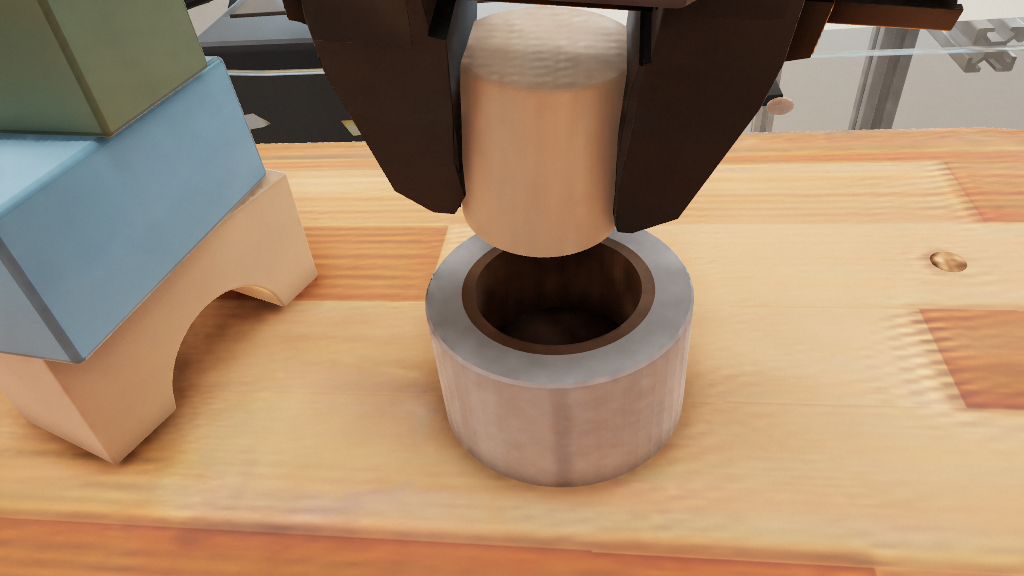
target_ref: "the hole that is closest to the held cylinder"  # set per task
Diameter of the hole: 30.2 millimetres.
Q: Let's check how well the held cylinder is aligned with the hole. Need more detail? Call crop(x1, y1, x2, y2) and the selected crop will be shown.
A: crop(370, 30, 800, 460)
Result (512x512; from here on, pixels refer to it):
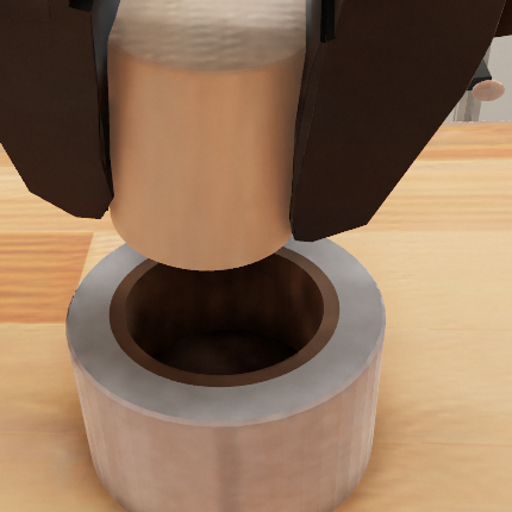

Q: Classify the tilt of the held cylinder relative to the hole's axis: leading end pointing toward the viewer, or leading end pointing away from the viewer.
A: Away

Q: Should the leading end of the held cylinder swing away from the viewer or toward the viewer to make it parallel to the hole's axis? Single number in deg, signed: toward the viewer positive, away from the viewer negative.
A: 3.9

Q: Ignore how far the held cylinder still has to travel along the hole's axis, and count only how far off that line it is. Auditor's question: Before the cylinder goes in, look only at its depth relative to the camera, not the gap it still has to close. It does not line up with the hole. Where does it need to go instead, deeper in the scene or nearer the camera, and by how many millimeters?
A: Nearer the camera, 8.4 mm

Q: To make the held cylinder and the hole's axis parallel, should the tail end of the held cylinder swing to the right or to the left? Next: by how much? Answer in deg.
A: Left, 4.1°

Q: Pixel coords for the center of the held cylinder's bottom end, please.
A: (204, 210)

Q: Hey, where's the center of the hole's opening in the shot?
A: (222, 304)

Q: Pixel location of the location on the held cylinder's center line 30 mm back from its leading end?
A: (209, 19)

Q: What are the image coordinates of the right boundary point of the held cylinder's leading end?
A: (298, 209)

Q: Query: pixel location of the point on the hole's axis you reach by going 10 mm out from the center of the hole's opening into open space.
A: (220, 251)

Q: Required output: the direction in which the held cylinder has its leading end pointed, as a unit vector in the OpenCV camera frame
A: [0.01, 0.72, 0.69]

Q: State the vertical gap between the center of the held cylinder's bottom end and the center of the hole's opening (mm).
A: 11.6 mm

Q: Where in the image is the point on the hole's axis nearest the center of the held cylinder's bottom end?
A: (219, 242)

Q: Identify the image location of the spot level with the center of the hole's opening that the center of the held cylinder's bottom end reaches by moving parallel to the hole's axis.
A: (208, 271)
